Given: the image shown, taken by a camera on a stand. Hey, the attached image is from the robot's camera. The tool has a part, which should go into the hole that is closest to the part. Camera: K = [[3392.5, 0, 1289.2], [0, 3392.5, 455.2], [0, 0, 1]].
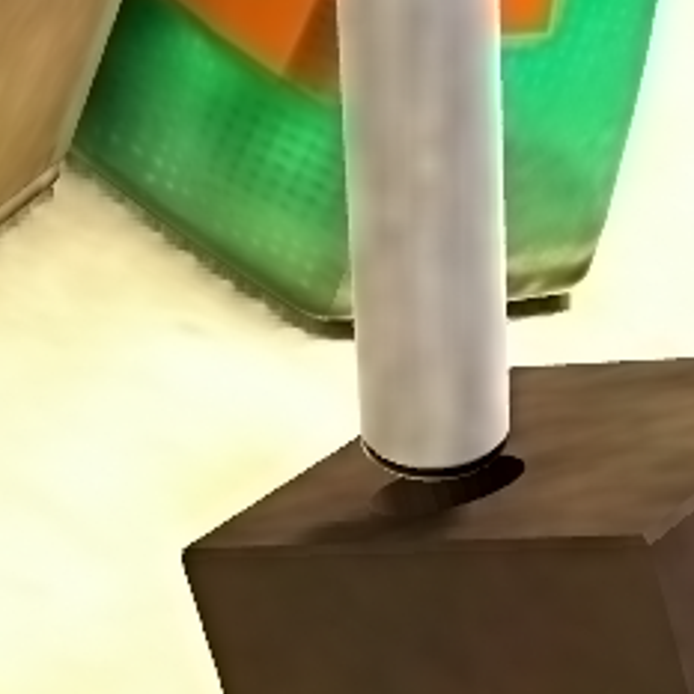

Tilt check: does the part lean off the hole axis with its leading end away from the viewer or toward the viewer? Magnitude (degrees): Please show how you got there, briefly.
If it were straight, the part would be seen about 74° from end-on
It's seen about 57° from end-on
Its tail end leans 74 - 57 = 17° toward the viewer, so its leading end points away from the viewer
Answer: away, 17°

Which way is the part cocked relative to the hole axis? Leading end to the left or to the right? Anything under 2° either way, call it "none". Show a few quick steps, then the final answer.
Leading end at [435, 446]
20 mm back along its center line: [423, 128]
If it were straight, that would be at [337, 104]
The difference has a component of 74.6 px to the right
At about 19.2 px/mm, that's 74.6 / 19.2 = 3.9 mm
Its tail end leans asin(3.9 / 20) = 11° that way, so its leading end points to the left
Answer: left

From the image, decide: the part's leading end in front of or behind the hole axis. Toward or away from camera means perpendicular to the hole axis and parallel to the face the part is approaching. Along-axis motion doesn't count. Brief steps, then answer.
Leading end at [435, 446], hole at [447, 484]
Gap along the axis ≈ 3.8 mm
Pushed straight in, it lands at [453, 508]
Its miss has a component of 24.1 px toward the viewer
Scale that way ≈ 5.2 px/mm
Offset = 24.1 / 5.2 = 4.6 mm
Answer: in front
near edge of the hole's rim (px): [453, 507]
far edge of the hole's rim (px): [441, 462]
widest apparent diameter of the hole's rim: 161 px
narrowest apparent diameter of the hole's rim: 46 px
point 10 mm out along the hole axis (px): [401, 322]
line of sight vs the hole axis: 73°
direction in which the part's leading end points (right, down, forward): [-0.10, 0.84, 0.53]
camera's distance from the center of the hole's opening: 20.2 cm
